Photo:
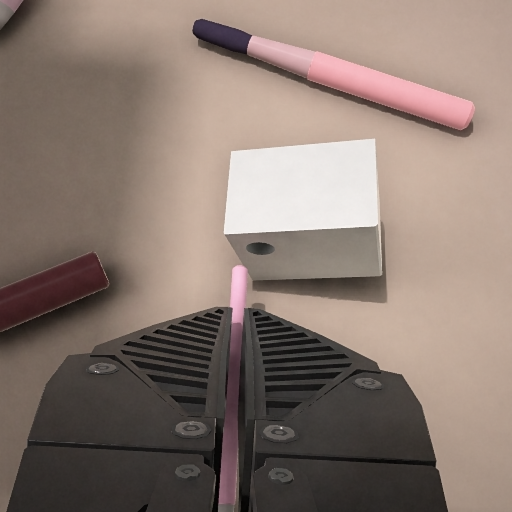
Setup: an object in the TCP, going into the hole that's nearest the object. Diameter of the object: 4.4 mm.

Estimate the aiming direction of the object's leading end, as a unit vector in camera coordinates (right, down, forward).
[0.04, -0.91, 0.42]
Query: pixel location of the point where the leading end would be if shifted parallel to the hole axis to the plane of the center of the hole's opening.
(241, 250)
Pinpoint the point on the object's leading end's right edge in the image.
(247, 267)
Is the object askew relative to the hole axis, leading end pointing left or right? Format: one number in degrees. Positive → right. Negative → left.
-1
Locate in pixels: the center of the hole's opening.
(260, 248)
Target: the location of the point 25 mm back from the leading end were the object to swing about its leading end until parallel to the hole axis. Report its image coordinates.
(233, 352)
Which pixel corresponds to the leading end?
(240, 267)
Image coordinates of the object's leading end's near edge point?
(240, 264)
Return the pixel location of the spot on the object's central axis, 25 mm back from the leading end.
(235, 352)
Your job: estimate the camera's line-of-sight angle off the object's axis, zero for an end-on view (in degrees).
66
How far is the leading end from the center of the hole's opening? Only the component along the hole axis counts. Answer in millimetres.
5.2 mm
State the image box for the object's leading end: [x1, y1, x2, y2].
[232, 264, 247, 270]
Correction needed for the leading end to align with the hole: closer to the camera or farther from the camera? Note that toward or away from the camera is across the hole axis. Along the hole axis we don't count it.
Closer
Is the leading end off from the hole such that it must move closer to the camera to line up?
Yes
